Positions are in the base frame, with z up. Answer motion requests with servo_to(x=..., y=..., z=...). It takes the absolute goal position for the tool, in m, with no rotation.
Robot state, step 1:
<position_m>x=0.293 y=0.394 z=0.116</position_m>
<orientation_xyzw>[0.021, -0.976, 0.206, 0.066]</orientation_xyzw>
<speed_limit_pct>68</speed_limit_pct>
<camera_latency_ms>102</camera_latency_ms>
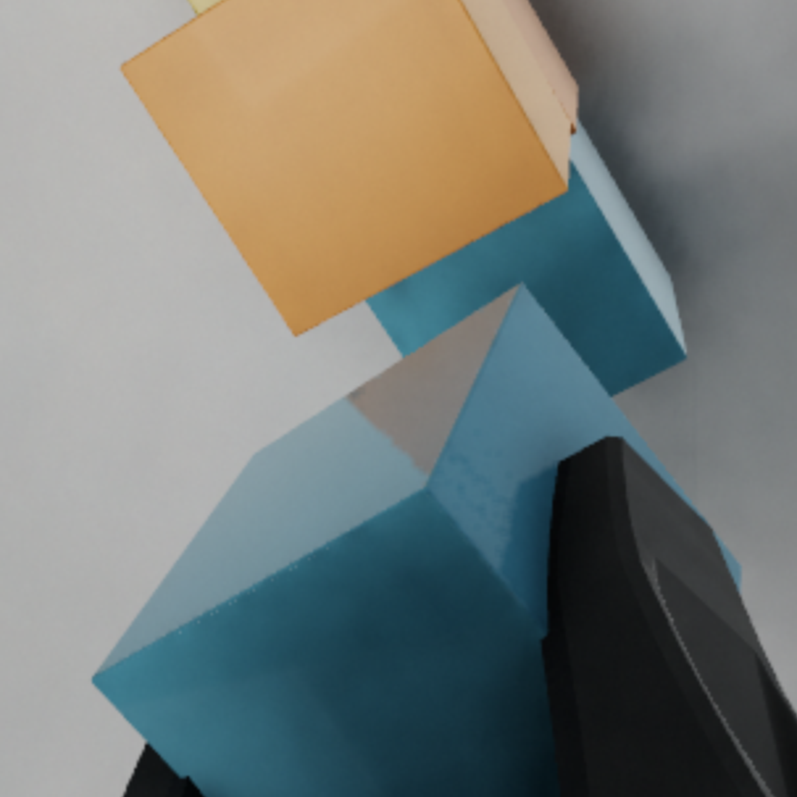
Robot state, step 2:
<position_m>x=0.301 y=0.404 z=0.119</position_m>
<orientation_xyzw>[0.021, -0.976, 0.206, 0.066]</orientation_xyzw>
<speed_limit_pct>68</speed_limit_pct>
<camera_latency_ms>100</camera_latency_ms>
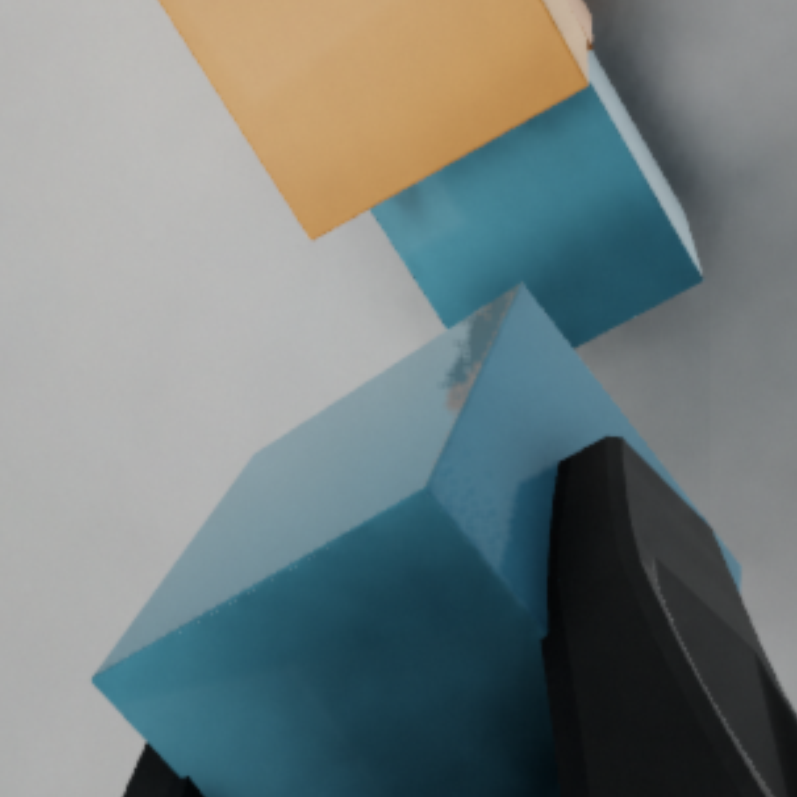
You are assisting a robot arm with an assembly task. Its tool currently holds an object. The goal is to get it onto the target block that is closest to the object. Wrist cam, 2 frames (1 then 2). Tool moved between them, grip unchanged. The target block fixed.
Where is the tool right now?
x=0.301 y=0.404 z=0.119

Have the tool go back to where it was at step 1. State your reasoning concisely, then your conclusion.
Now at x=0.301 y=0.404 z=0.119
Move by x=-0.008 y=-0.010 z=-0.003
x: 0.301 - 0.008 = 0.293
y: 0.404 - 0.010 = 0.394
z: 0.119 - 0.003 = 0.116
Final answer: servo_to(x=0.293, y=0.394, z=0.116)
